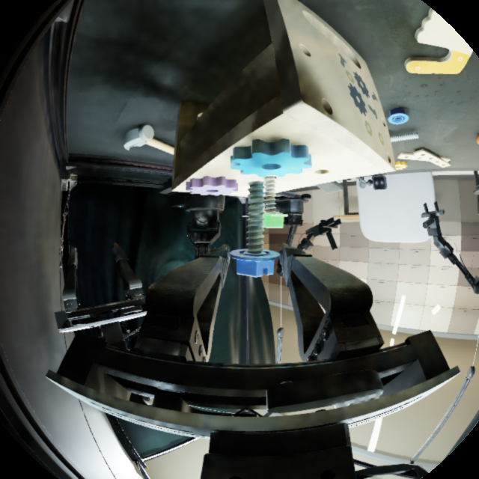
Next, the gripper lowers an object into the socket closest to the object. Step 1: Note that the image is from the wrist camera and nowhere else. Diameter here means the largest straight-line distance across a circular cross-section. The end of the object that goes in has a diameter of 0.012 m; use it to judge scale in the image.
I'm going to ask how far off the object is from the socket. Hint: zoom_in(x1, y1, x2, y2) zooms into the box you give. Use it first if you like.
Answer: zoom_in(200, 130, 320, 250)
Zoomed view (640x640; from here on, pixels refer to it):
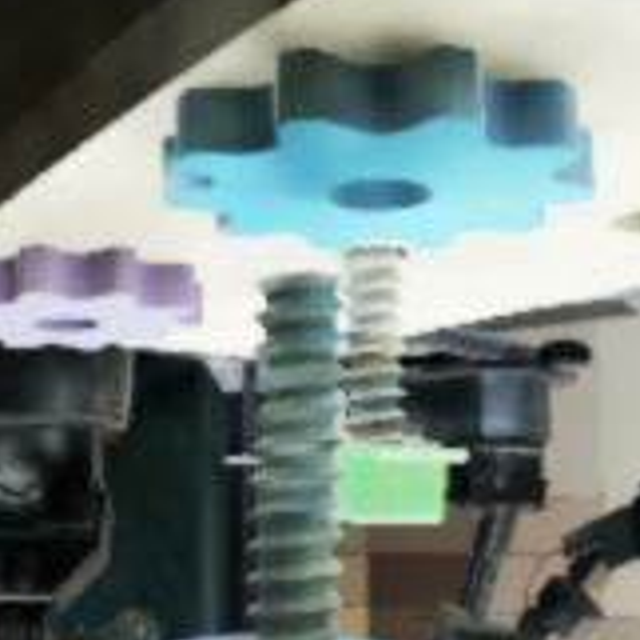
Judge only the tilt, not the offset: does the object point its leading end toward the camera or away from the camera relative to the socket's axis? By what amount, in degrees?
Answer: toward, 5°
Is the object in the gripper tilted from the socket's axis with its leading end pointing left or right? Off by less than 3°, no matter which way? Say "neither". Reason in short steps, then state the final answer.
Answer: Leading end at (297, 275)
30 mm back along its center line: (292, 520)
If it were straight, that would be at (301, 520)
The difference has a component of 10.1 px left
At about 8.2 px/mm, that's 10.1 / 8.2 = 1.2 mm
Its back end leans asin(1.2 / 30) = 2° that way, so its leading end points right
=> neither
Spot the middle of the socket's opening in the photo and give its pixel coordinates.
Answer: (379, 196)
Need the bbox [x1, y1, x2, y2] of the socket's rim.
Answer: [326, 179, 432, 212]
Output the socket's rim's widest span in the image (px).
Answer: 107 px
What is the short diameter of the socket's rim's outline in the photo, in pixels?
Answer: 33 px
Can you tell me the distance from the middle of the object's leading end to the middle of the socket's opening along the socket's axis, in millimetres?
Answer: 10.0 mm
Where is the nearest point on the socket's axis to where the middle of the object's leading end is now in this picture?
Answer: (382, 274)
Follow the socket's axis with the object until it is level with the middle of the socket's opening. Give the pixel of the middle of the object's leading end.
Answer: (296, 198)
